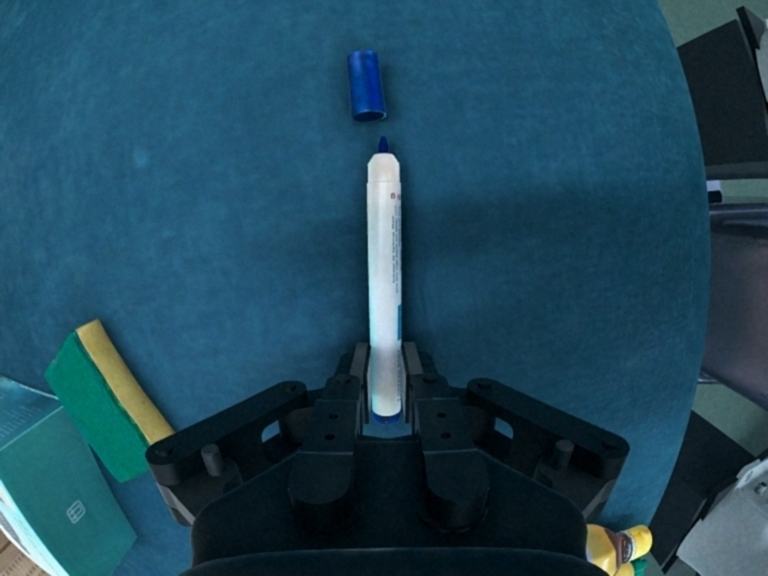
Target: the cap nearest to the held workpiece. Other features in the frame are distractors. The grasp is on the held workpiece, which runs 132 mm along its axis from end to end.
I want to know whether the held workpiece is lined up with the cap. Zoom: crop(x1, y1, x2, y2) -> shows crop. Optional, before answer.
crop(330, 100, 440, 210)
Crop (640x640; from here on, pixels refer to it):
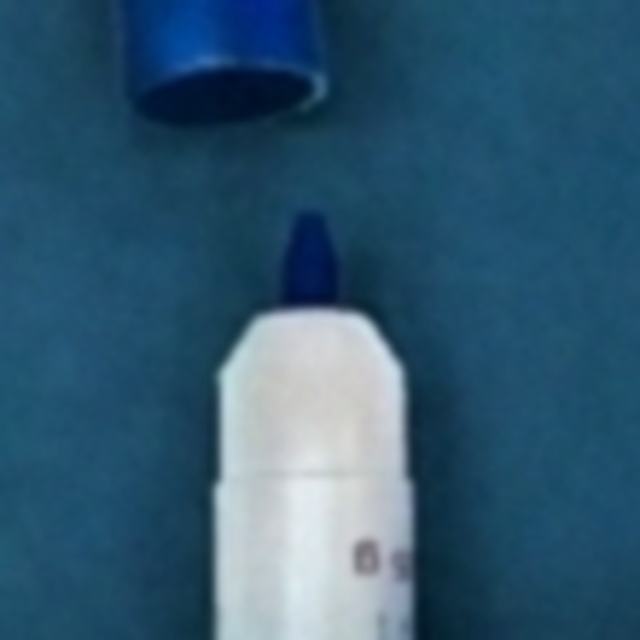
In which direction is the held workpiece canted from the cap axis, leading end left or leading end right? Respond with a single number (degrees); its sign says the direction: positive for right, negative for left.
5
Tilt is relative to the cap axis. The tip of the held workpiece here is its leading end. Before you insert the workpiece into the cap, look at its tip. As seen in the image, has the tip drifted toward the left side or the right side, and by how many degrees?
The right side, 5 degrees
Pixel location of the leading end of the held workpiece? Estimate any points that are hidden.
(309, 214)
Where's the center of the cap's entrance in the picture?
(225, 97)
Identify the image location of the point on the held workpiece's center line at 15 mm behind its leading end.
(312, 413)
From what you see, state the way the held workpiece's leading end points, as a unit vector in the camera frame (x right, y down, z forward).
[-0.01, -0.98, -0.21]
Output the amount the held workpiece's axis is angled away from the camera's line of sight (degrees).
77°
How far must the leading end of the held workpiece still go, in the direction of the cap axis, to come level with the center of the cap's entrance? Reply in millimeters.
10.0 mm
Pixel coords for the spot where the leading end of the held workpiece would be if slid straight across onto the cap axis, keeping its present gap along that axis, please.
(239, 224)
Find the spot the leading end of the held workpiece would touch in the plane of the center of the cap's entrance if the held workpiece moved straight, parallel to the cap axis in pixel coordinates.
(295, 88)
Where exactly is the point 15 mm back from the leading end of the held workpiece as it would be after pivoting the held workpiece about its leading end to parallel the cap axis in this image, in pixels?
(331, 412)
